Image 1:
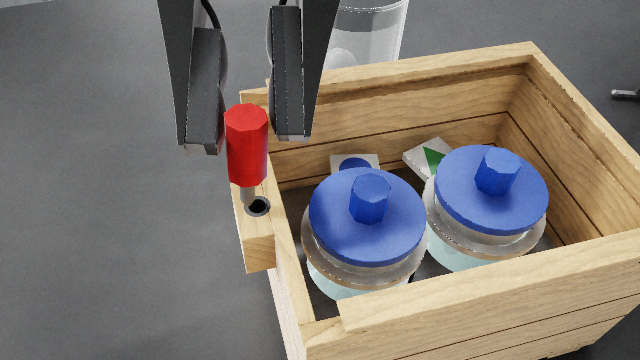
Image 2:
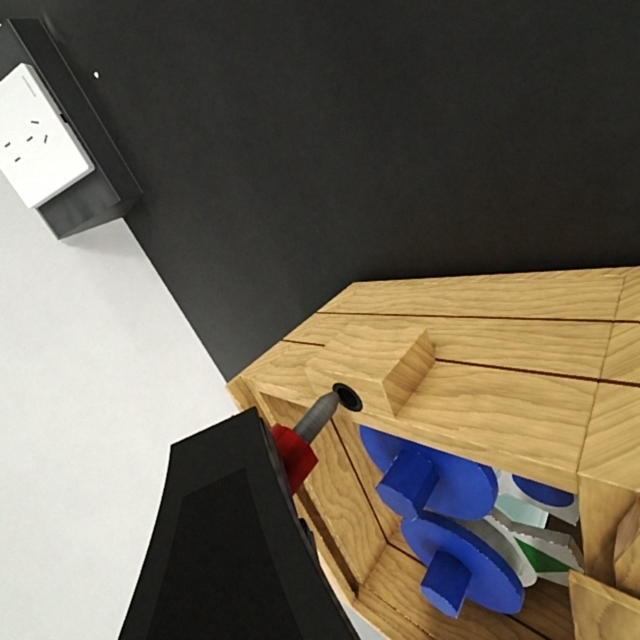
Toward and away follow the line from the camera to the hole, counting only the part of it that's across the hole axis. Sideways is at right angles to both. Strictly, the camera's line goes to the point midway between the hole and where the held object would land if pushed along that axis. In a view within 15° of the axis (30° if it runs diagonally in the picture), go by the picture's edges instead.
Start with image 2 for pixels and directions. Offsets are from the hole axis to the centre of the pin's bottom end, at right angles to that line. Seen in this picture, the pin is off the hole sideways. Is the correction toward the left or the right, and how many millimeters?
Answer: Toward the right, 3.0 mm

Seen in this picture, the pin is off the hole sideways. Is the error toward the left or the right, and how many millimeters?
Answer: Toward the left, 3.0 mm

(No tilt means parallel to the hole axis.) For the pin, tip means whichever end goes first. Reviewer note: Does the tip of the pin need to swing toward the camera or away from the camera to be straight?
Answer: The tip needs to swing 2.0° away from the camera.

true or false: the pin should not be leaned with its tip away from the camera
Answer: false

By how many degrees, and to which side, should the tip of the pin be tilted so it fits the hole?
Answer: 3.5° to the right

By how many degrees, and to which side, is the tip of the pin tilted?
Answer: 3.5° to the left

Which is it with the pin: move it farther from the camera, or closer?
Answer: Move it farther from the camera, 2.2 mm.

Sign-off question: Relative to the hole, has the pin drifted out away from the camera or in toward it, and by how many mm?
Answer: In toward the camera, 2.2 mm
